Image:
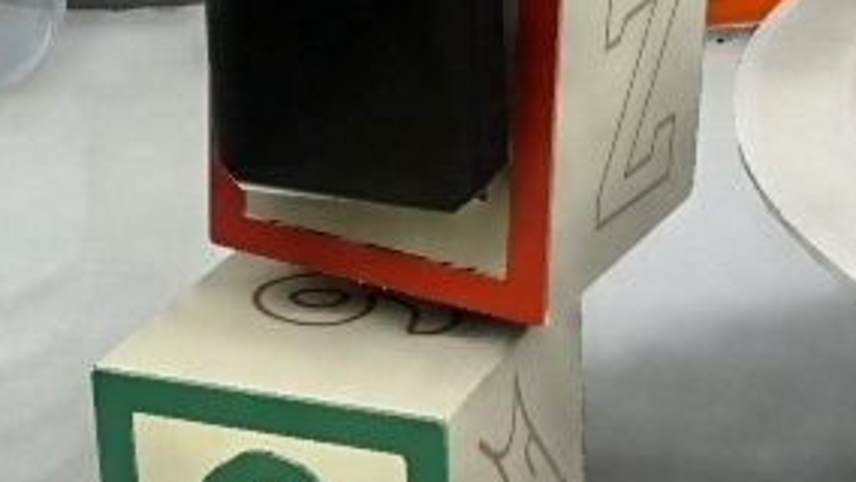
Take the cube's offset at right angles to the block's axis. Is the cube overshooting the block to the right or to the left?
right
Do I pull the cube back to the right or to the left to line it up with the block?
left
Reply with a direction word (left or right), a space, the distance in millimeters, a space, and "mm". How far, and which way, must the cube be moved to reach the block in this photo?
left 9.6 mm
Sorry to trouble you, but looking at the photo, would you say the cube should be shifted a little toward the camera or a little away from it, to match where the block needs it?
toward
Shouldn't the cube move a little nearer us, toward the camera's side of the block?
Yes
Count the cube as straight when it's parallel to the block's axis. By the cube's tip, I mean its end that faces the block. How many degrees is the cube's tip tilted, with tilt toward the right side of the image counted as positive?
-4°
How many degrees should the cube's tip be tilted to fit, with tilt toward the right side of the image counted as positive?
4°
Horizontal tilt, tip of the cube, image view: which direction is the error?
Left
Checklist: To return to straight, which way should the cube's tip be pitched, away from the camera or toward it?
The tip should be pitched 2° toward the camera.
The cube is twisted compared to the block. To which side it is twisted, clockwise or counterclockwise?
Clockwise
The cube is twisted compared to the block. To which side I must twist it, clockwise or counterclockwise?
Counterclockwise
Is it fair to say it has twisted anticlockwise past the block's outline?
No
